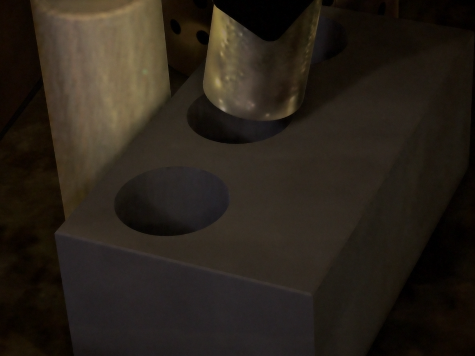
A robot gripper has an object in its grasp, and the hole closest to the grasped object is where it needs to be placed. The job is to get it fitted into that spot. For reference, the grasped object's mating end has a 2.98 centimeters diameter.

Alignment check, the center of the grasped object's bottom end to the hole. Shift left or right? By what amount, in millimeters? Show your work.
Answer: Leading end at (253, 91), hole at (240, 113)
Gap along the axis ≈ 7.0 mm
Pushed straight in, it lands at (254, 111)
Its miss has a component of 14.0 px right
Scale that way ≈ 3.4 px/mm
Offset = 14.0 / 3.4 = 4.1 mm
So: Left, 4.1 mm
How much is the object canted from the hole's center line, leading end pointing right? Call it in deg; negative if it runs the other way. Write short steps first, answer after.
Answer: Leading end at (253, 91)
10 mm back along its center line: (257, 63)
If it were straight, that would be at (251, 62)
The difference has a component of 6.2 px right
At about 3.48 px/mm, that's 6.2 / 3.48 = 1.8 mm
Its back end leans asin(1.8 / 10) = 10° that way, so its leading end points left
So: -10
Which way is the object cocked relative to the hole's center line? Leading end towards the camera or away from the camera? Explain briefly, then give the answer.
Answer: Leading end at (253, 91)
10 mm back along its center line: (257, 63)
If it were straight, that would be at (251, 62)
The difference has a component of 0.8 px towards the camera
At about 1.81 px/mm, that's 0.8 / 1.81 = 0.4 mm
Its back end leans asin(0.4 / 10) = 2° that way, so its leading end points away from the camera
So: Away
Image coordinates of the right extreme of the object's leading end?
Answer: (303, 96)
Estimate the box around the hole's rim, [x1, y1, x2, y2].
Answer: [186, 84, 293, 143]
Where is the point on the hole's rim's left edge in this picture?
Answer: (186, 116)
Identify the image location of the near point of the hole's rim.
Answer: (241, 143)
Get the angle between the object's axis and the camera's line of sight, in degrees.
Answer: 56°
